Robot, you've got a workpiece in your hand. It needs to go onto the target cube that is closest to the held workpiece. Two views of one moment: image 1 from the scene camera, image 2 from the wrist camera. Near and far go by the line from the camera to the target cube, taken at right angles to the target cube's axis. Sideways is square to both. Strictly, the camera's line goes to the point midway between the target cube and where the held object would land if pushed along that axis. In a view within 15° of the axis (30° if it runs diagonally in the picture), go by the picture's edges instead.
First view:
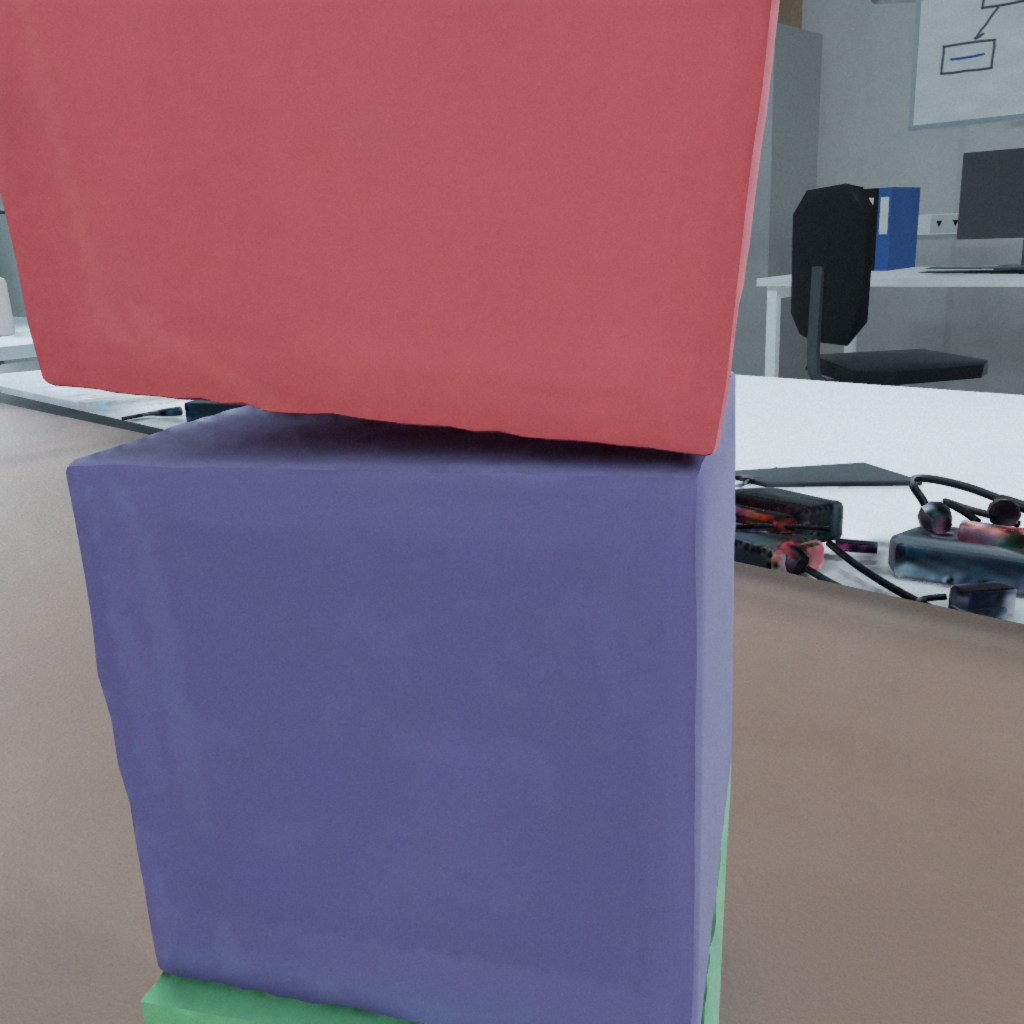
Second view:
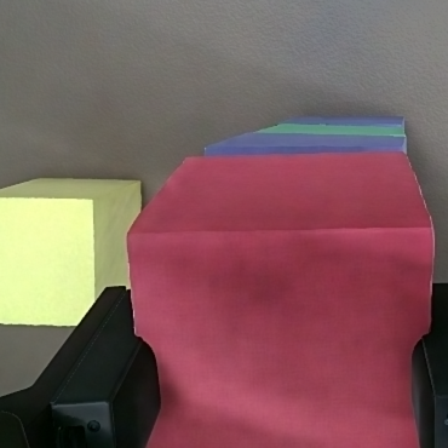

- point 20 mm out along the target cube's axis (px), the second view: [290, 266]
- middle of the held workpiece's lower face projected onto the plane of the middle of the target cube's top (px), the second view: [302, 248]
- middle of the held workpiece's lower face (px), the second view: [298, 255]
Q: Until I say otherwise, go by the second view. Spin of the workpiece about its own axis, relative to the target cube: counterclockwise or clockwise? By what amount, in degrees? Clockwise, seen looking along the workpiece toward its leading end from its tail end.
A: 1.1 degrees counterclockwise
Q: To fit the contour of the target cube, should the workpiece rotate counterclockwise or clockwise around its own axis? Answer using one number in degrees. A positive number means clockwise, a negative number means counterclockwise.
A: +1.1
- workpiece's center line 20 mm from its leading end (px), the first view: [455, 140]
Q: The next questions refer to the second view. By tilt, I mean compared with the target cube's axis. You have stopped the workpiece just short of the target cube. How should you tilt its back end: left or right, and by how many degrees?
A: Left, 9.9°
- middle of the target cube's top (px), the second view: [302, 248]
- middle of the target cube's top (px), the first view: [459, 405]
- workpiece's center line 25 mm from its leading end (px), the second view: [294, 296]
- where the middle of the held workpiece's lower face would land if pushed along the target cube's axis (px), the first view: [460, 406]
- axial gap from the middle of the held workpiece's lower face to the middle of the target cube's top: 8 mm
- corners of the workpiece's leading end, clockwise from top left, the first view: [40, 389], [316, 261], [742, 294], [718, 467]
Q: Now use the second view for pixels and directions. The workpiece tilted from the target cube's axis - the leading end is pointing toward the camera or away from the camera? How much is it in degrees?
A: 4.2 degrees toward
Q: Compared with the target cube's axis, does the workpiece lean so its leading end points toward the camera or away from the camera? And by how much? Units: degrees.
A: 4.2 degrees toward
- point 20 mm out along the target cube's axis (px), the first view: [448, 221]
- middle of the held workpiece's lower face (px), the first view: [456, 333]
